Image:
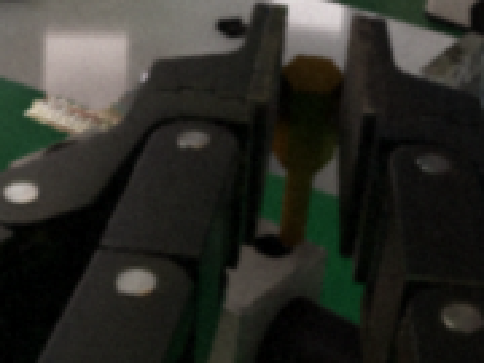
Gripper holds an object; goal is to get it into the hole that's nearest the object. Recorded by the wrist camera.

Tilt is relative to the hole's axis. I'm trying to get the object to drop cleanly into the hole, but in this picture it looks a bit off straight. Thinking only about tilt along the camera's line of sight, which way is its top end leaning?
Toward the camera
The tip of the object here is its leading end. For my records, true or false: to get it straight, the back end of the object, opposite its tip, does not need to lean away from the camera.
False
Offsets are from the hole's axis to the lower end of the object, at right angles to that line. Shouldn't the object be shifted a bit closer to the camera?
Yes
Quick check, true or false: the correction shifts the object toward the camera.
True
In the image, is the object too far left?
No
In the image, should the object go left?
Yes
